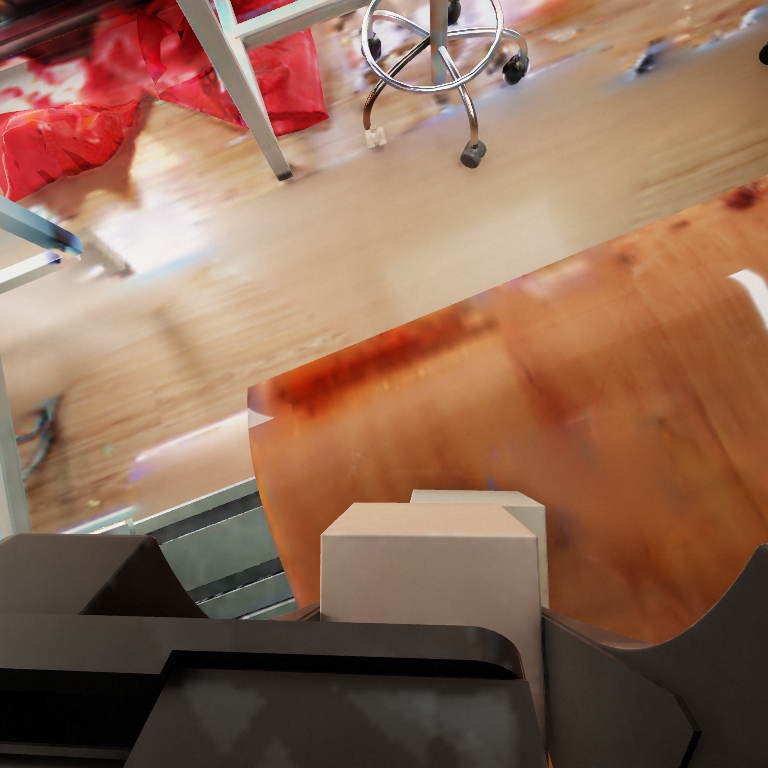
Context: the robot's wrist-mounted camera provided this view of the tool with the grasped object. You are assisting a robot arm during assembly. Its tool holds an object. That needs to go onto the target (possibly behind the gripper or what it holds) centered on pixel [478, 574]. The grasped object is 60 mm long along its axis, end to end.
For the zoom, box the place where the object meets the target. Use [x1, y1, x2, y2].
[170, 298, 640, 768]
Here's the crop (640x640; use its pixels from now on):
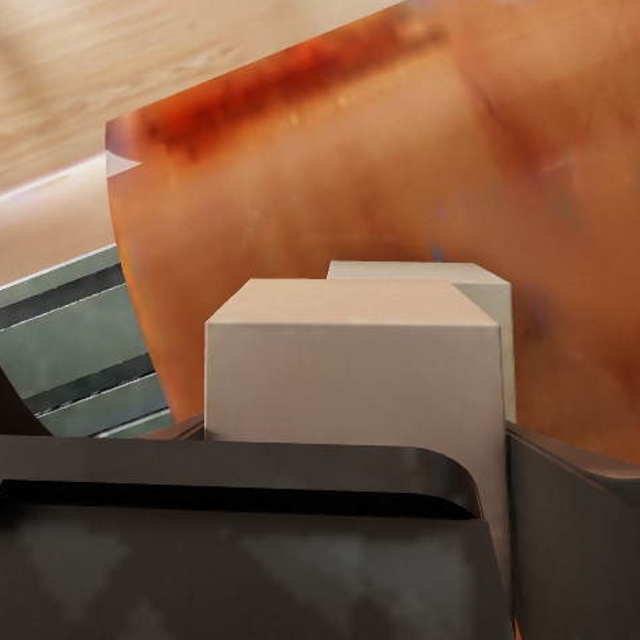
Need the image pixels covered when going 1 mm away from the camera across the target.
3.3
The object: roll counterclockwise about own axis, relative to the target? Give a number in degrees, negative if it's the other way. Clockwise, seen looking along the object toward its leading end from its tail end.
1
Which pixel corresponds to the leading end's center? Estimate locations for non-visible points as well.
(349, 381)
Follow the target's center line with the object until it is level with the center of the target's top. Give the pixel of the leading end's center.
(349, 365)
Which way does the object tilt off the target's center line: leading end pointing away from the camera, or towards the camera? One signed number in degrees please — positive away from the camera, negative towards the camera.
0
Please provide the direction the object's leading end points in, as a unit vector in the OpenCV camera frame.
[0.08, 0.12, 0.99]
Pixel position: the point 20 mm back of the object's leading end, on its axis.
(350, 406)
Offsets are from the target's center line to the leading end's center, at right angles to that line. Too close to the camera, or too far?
Too close.
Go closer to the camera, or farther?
Farther.
